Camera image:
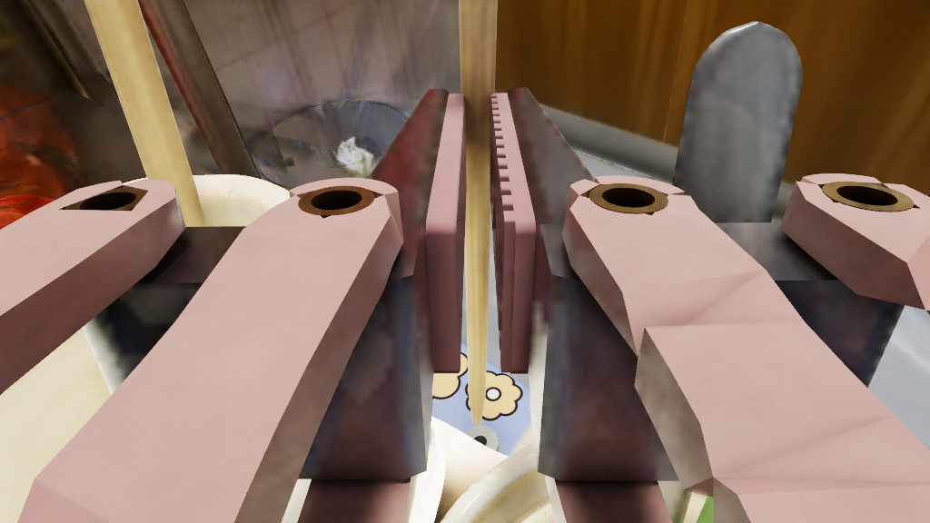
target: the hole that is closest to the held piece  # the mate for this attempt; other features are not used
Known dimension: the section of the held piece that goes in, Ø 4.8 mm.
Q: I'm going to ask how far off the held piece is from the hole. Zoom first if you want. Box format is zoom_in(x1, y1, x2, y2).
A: zoom_in(440, 370, 540, 470)
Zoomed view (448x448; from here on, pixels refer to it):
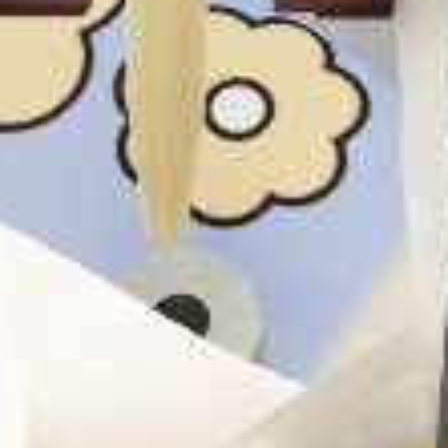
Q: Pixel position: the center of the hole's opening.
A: [179, 321]
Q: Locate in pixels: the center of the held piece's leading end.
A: [166, 231]
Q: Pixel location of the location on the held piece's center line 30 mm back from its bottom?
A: [166, 61]
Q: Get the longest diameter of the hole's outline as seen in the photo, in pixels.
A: 62 px
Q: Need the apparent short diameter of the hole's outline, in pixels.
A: 57 px
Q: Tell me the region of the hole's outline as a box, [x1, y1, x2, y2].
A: [148, 292, 210, 350]
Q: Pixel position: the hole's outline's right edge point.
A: [210, 315]
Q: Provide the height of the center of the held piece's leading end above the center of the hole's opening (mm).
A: 14.7 mm
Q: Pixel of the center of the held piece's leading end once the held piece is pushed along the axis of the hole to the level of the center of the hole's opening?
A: [182, 314]
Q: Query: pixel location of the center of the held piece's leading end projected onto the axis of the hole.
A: [163, 238]
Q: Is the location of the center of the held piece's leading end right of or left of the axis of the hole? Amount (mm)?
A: right, 0.4 mm
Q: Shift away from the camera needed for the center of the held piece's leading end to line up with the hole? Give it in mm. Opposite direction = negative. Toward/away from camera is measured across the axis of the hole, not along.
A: -0.6
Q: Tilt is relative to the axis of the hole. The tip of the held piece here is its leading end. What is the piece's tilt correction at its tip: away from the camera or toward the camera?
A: The tip needs 6° toward the camera.
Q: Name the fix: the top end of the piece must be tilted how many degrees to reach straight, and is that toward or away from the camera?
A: 6 degrees away from the camera
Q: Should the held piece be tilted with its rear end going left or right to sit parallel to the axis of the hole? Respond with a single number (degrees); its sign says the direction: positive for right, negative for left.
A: -5
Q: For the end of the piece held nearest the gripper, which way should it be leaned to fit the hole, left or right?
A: left
